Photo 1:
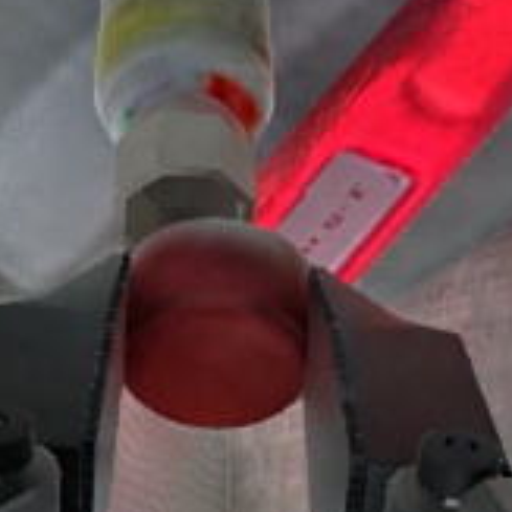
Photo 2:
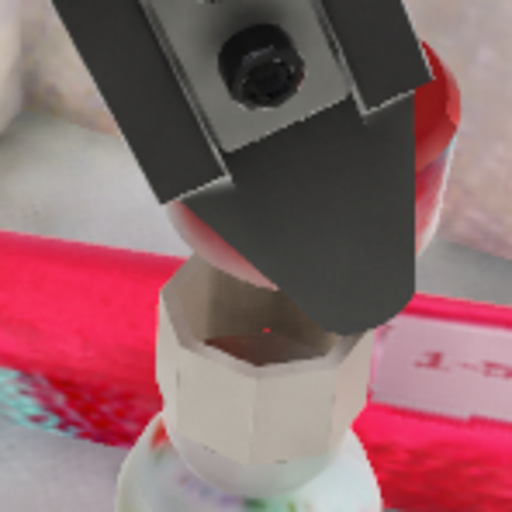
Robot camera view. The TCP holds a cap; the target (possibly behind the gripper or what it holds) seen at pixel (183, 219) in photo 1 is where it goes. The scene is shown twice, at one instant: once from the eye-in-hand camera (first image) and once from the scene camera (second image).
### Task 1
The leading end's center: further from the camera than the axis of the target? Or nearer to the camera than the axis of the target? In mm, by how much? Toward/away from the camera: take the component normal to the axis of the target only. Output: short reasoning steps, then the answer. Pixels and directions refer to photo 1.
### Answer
Photo 1: leading end at (219, 286), target at (183, 219)
Photo 2: leading end at (298, 197), target at (266, 304)
Let g be the gap along the axis, d the offset away from photo 1's camera, and s the offset to the right in photo 1
s ≈ 4.3 mm
In photo 1 it looks 7.8 mm out along the axis: 0.68 g + 0.73 d - 0.01 s = 7.8
In photo 2 it looks 1.9 mm across the axis (right is positive): 0.91 d - 0.41 s = 1.9
Solving: g = 7.2 mm, d = 4.0 mm
=> further, 4.0 mm

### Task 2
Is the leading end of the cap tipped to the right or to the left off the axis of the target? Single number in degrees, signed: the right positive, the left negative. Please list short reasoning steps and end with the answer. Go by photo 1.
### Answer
Leading end at (219, 286)
10 mm back along its center line: (214, 349)
If it were straight, that would be at (221, 350)
The difference has a component of 6.9 px to the left
At about 8.95 px/mm, that's 6.9 / 8.95 = 0.8 mm
Its rear end leans asin(0.8 / 10) = 5° that way, so its leading end points to the right
=> 5

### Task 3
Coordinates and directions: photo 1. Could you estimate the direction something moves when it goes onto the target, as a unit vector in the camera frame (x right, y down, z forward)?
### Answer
[-0.07, -0.69, 0.72]

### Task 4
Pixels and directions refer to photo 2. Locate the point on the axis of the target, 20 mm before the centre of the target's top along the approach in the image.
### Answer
(282, 114)

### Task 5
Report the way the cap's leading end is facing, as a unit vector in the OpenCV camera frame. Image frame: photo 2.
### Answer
[0.00, 0.74, 0.68]

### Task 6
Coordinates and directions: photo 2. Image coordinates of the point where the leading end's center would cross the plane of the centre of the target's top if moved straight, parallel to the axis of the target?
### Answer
(292, 262)

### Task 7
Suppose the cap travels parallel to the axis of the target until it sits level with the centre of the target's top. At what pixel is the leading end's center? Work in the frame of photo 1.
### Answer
(219, 243)

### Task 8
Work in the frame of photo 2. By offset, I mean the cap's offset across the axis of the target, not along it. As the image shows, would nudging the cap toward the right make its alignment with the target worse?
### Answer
Yes

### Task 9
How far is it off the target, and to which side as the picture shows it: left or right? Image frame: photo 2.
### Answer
1.9 mm to the right
